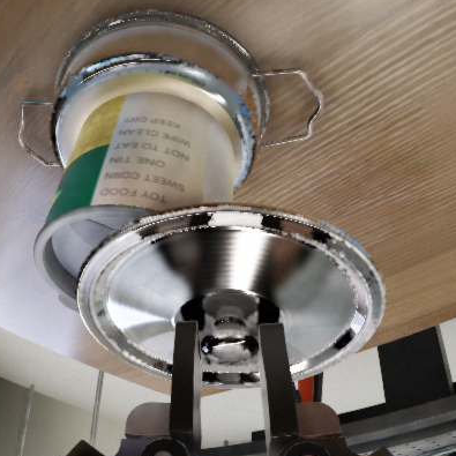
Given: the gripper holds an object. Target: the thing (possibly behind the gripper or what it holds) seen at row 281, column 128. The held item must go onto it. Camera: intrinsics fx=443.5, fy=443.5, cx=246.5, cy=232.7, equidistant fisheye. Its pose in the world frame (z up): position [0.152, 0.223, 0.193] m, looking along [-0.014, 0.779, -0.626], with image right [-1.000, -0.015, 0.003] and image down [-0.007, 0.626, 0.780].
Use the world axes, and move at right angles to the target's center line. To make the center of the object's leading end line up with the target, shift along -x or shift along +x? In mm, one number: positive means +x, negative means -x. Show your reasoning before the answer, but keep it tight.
Move right ≈ -33.8 mm, along [-0.99, 0.16, 0.00]
Move to the far side ≈ -1.1 mm, along [0.16, 0.99, 0.00]
x: -33.8 × -0.99 + -1.1 × 0.16 = 33.3 mm
Answer: +33.3

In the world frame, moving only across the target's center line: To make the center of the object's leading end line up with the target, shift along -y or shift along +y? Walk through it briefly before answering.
Move right ≈ -33.8 mm, along [-0.99, 0.16, 0.00]
Move to the far side ≈ -1.1 mm, along [0.16, 0.99, 0.00]
y: -33.8 × 0.16 + -1.1 × 0.99 = -6.5 mm
Answer: -y

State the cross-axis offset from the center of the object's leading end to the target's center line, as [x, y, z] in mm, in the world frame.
[33.2, -6.4, 0.0]

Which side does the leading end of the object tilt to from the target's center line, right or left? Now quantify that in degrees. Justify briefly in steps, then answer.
Leading end at (230, 314)
10 mm back along its center line: (230, 341)
If it were straight, that would be at (230, 342)
The difference has a component of 0.6 px left
At about 3.23 px/mm, that's 0.6 / 3.23 = 0.2 mm
Its tail end leans asin(0.2 / 10) = 1° that way, so its leading end points right
Answer: Right, 1°

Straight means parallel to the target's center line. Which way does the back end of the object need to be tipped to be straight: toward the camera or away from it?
The back end needs to be tipped away from the camera.

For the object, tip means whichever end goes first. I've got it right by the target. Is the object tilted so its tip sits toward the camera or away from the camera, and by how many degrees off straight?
Tip away from the camera, 6°

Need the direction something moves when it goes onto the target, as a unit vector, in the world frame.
[0.00, 0.00, -1.00]

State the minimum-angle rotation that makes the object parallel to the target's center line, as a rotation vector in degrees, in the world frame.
[-6, 0, 0]

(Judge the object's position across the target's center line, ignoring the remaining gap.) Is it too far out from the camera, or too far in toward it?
Too far out from the camera, 1.1 mm.

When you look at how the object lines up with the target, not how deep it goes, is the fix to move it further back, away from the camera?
No

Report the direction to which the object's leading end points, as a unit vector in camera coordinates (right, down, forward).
[0.00, -0.71, 0.71]

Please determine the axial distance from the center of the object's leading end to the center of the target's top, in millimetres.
7.9 mm

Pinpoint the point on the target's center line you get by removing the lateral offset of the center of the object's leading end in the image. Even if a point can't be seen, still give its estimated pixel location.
(124, 302)

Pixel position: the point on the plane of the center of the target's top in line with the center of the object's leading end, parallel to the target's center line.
(231, 293)
